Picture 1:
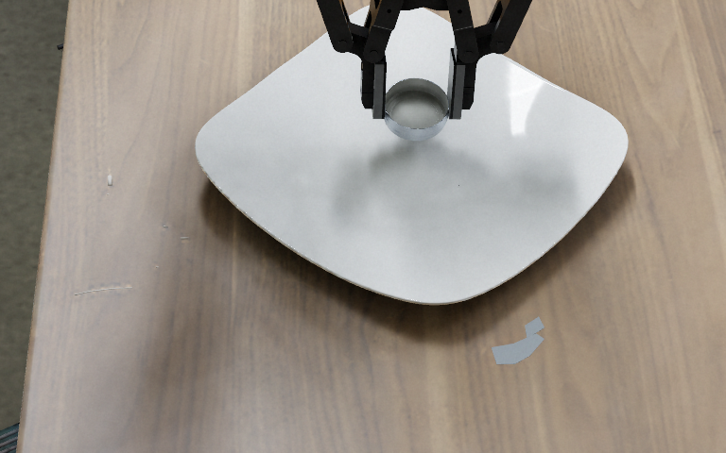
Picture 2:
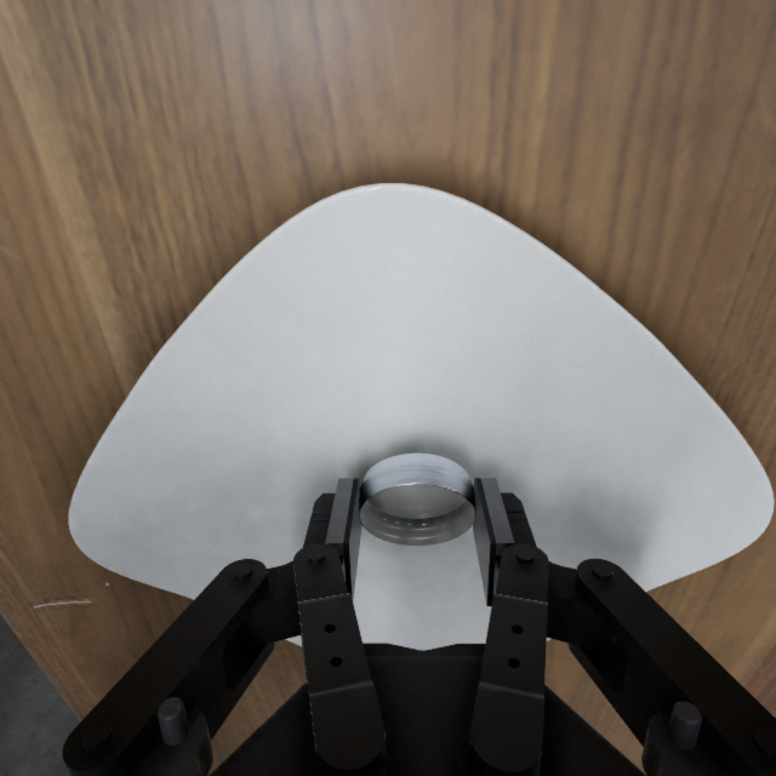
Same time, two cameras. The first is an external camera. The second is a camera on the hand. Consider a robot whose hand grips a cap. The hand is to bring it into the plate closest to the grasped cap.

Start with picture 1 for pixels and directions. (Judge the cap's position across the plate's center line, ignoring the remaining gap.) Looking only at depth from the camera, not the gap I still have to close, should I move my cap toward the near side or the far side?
Toward the near side.
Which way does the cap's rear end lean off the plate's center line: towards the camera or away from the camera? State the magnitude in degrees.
9° towards
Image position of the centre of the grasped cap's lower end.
(414, 117)
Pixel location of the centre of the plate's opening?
(414, 150)
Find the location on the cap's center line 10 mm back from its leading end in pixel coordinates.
(416, 106)
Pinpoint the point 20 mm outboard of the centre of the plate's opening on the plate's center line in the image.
(416, 125)
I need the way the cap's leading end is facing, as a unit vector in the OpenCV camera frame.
[-0.05, 0.57, 0.82]
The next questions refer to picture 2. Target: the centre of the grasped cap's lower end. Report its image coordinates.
(416, 484)
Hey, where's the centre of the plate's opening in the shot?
(413, 508)
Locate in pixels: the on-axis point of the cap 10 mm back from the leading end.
(416, 509)
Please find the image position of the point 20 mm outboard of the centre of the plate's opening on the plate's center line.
(413, 552)
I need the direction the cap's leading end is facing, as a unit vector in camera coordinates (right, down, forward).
[0.02, -0.73, 0.69]
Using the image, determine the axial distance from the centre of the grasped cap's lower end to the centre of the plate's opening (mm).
7.2
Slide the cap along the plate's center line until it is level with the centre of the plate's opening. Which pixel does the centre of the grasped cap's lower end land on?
(416, 469)
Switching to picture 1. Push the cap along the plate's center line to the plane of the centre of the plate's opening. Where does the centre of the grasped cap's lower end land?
(414, 125)
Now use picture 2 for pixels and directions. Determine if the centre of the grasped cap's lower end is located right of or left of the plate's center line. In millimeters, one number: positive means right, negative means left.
1.2
